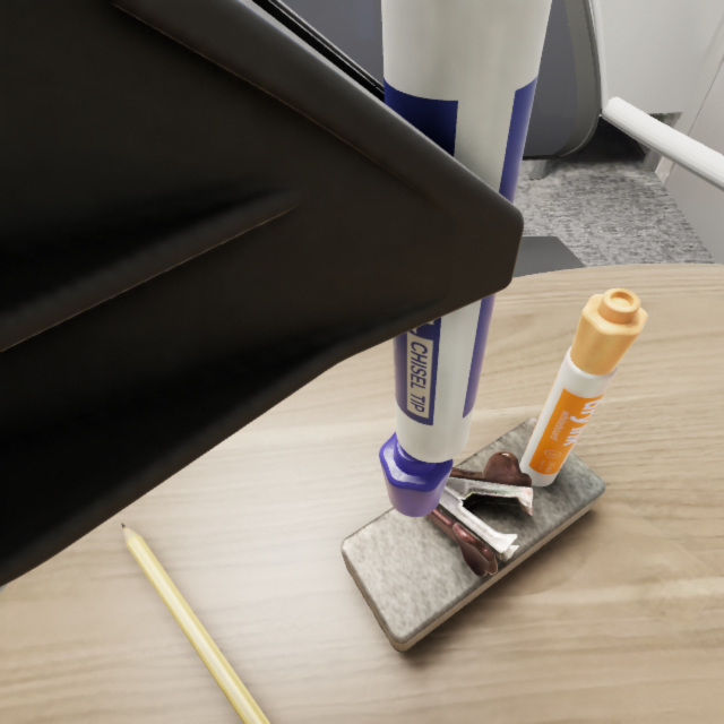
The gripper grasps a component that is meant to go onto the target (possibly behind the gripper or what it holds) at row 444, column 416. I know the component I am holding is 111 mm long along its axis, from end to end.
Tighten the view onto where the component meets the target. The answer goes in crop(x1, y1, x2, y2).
crop(330, 310, 500, 480)
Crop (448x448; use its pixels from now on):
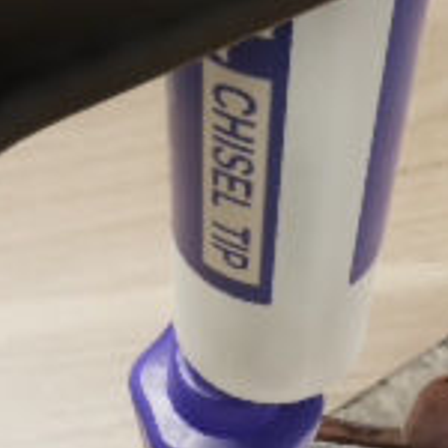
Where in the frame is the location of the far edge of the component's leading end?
(272, 242)
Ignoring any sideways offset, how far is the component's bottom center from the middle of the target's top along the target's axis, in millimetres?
4.7 mm
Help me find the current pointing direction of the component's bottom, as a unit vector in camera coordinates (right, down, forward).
[0.07, 0.64, 0.77]
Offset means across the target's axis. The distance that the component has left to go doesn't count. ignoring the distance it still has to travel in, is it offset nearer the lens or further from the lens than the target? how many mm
further from the lens, 1.6 mm
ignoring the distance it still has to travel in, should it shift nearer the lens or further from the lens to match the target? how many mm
nearer the lens, 1.6 mm
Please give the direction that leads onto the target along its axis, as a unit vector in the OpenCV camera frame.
[0.07, 0.63, 0.78]
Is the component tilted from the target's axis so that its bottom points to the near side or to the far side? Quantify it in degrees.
near side, 1°
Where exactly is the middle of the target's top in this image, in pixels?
(226, 355)
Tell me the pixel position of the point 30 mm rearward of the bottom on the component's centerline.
(284, 107)
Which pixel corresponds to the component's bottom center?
(268, 319)
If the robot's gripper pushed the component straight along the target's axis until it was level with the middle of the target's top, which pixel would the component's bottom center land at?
(266, 344)
